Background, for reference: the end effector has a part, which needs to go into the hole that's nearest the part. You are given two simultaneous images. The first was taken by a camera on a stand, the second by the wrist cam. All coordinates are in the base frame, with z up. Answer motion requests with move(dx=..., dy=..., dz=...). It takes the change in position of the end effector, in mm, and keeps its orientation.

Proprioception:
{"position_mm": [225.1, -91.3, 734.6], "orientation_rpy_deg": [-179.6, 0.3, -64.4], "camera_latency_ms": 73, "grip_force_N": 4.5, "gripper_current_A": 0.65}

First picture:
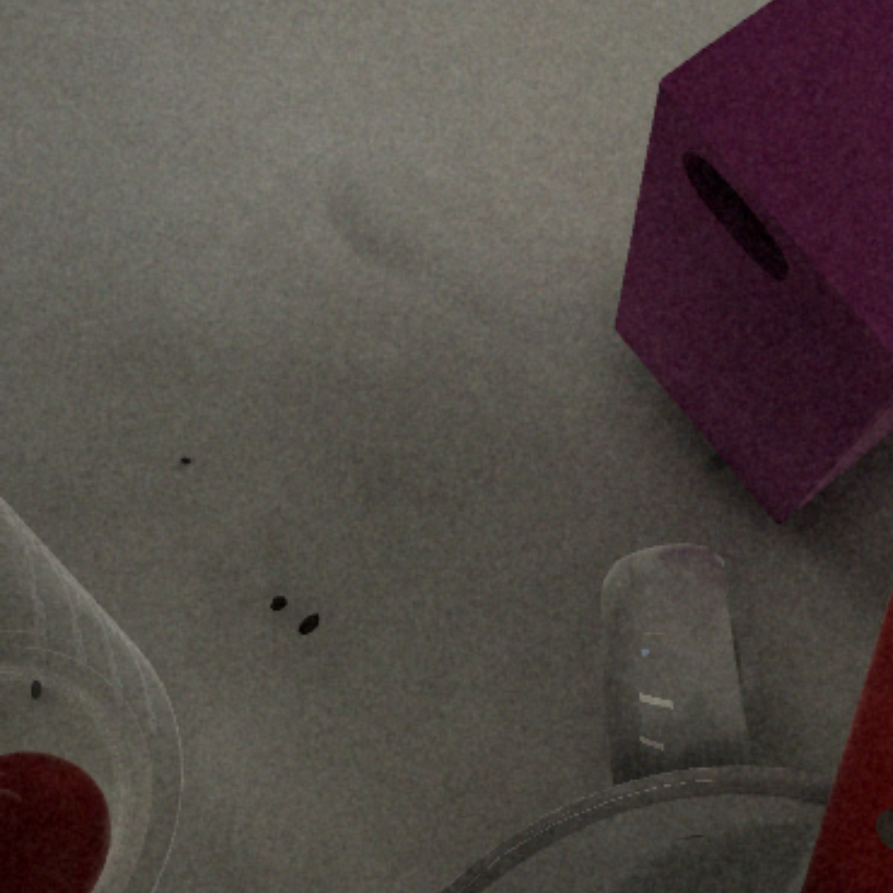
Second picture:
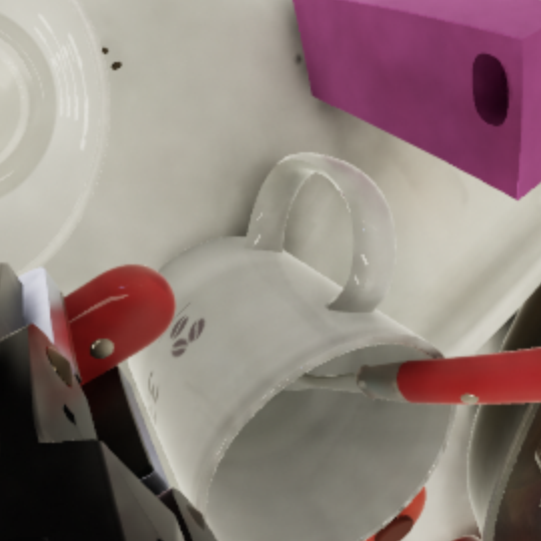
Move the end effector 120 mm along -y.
move(dx=0.0, dy=-120.0, dz=0.0)
